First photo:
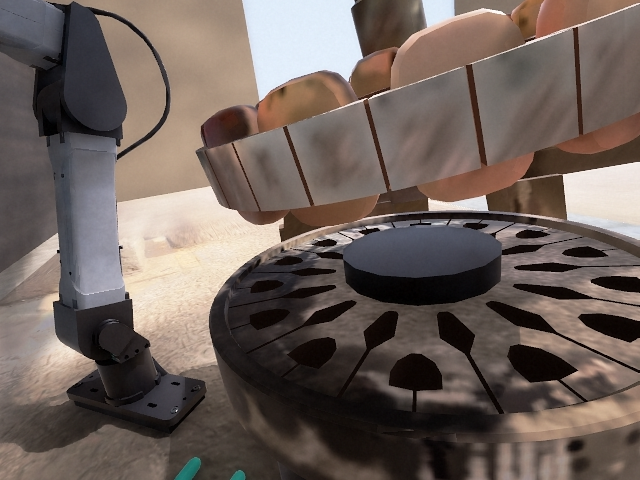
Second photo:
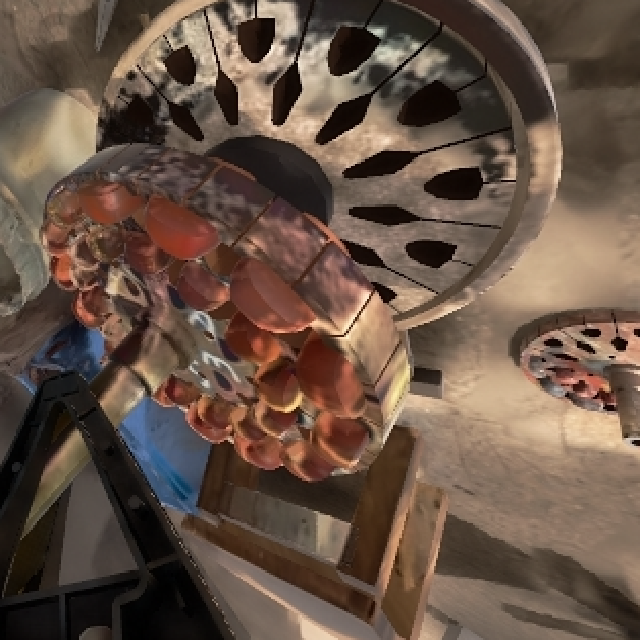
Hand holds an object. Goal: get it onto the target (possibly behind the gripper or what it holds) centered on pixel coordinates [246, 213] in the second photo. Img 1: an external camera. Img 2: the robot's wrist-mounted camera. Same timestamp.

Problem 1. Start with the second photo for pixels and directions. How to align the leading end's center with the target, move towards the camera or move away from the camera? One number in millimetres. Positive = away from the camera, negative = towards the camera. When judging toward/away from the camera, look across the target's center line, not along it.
-10.8
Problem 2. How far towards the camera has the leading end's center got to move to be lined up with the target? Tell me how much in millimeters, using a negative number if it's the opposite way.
10.8
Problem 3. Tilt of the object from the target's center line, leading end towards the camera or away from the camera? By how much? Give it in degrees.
8° towards
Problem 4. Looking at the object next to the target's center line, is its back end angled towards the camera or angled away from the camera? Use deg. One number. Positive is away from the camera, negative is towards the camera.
8
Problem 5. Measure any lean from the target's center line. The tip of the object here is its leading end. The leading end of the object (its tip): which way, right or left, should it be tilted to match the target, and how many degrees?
Left, 9°
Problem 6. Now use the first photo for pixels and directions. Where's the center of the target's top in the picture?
(417,246)
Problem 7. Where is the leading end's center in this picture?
(416,145)
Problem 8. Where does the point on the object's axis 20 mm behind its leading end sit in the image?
(402,82)
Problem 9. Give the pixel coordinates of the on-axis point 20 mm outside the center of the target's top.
(414,196)
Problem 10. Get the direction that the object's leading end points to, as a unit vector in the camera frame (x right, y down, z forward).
[0.31, 0.88, 0.36]
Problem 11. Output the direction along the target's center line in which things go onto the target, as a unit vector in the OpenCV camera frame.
[0.13, 0.95, 0.29]
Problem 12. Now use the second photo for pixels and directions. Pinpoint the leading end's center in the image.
(203,293)
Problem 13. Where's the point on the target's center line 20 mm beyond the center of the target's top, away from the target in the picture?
(228,242)
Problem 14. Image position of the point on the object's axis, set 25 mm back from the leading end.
(163,337)
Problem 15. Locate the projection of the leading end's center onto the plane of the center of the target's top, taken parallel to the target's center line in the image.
(240,232)
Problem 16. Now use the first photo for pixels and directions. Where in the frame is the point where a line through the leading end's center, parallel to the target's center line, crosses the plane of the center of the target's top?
(422,255)
